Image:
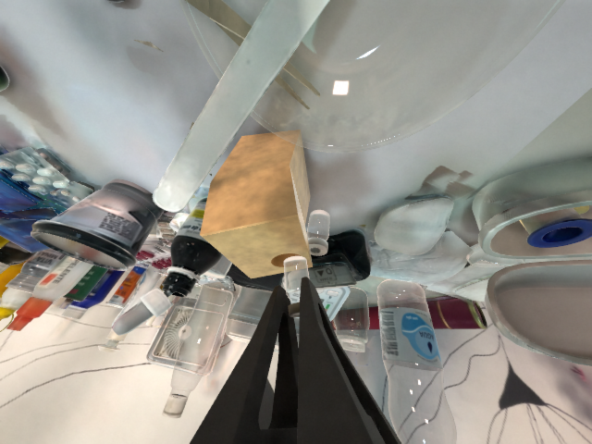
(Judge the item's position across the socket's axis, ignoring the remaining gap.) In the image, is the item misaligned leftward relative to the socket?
No
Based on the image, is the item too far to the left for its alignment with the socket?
No
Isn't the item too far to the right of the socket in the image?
Yes
